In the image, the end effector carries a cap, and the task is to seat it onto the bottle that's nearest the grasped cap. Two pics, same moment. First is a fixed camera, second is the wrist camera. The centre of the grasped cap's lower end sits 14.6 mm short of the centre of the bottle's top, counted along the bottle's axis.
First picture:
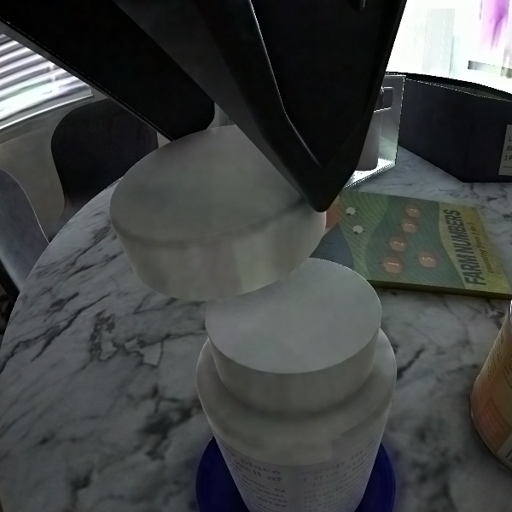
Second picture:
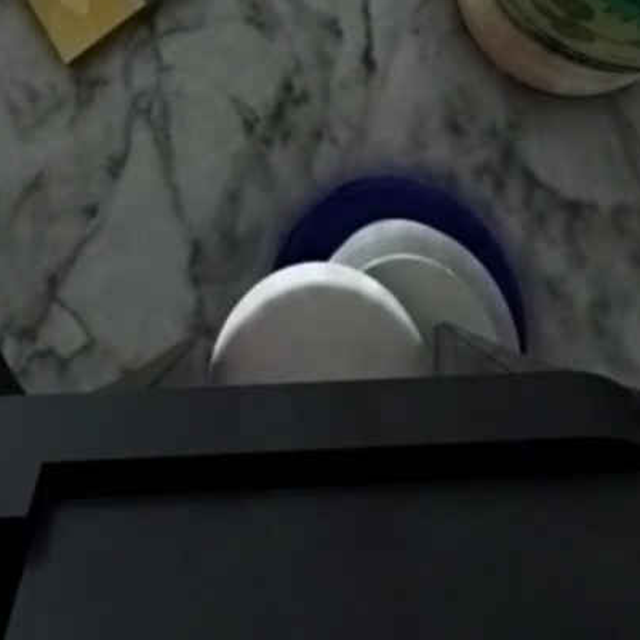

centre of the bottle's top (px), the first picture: (292, 304)
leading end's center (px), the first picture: (225, 224)
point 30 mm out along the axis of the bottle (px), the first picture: (288, 176)
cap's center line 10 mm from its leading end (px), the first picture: (217, 188)
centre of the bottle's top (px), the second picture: (412, 365)
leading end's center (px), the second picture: (320, 393)
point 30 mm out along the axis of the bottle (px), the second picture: (419, 398)
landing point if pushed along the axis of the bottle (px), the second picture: (325, 378)
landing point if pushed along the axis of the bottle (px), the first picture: (232, 275)
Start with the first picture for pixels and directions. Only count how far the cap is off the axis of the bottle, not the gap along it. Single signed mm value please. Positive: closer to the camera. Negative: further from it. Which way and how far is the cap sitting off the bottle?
-14.2
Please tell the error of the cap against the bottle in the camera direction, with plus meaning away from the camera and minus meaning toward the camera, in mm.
+14.2 mm
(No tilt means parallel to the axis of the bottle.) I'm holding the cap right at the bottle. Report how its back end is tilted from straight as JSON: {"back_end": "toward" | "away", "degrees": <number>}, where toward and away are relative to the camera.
{"back_end": "toward", "degrees": 11}
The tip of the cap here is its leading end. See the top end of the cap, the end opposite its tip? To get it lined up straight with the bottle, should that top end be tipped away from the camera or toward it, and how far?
Away from the camera, 11 degrees.
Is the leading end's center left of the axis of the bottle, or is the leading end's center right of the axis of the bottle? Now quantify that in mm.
13.5 mm left
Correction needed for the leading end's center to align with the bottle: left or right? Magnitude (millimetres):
13.5 mm right
